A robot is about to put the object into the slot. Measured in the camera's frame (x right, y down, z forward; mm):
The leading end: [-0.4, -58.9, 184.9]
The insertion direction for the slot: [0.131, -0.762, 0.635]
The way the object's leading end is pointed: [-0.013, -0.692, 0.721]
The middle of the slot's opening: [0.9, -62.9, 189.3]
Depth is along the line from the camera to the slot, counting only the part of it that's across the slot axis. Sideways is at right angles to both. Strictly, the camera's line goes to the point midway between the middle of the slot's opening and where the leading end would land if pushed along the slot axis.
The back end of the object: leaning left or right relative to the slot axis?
right
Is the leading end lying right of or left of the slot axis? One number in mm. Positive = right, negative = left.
-0.7
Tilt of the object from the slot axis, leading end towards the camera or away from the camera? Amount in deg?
away, 8.0°
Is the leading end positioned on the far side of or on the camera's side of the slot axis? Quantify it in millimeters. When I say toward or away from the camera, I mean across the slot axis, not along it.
camera's side, 0.8 mm
